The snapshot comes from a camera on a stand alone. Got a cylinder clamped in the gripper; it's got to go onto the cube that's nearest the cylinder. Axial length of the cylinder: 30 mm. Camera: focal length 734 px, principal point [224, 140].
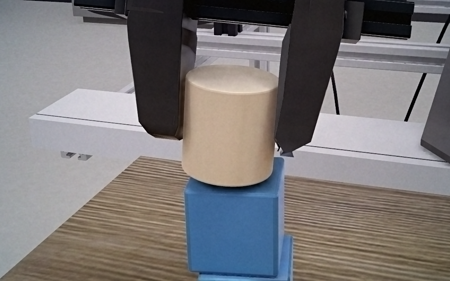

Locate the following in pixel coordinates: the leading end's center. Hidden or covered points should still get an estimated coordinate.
[227, 167]

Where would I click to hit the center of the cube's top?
[235, 172]

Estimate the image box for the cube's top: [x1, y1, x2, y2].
[181, 153, 285, 194]

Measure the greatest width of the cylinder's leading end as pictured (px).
91 px

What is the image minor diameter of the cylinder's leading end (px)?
37 px

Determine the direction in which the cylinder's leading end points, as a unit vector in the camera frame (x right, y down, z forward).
[-0.06, 0.93, 0.37]

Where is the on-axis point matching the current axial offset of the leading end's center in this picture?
[235, 164]

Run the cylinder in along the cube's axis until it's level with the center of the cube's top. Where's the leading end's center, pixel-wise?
[227, 176]

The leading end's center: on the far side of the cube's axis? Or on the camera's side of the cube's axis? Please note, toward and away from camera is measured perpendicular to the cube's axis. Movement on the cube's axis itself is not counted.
camera's side

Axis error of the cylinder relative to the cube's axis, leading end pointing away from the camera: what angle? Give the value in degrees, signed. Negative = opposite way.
-1

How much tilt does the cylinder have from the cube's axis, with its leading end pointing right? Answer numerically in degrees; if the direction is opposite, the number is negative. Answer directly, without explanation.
-5

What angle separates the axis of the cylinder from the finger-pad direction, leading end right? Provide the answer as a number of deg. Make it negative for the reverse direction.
0
